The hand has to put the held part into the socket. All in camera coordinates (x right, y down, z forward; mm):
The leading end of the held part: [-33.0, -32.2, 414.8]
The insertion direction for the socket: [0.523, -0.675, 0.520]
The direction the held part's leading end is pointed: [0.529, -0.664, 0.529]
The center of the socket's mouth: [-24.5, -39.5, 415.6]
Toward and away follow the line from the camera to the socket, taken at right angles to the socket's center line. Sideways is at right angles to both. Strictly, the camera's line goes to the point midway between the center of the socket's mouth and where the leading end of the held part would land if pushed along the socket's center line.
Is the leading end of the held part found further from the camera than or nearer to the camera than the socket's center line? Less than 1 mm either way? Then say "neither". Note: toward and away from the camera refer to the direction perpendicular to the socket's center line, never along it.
Further
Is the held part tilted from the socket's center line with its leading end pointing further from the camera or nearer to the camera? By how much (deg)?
0°
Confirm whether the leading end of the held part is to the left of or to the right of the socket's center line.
Left
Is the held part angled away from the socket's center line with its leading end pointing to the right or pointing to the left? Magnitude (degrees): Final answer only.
1° right
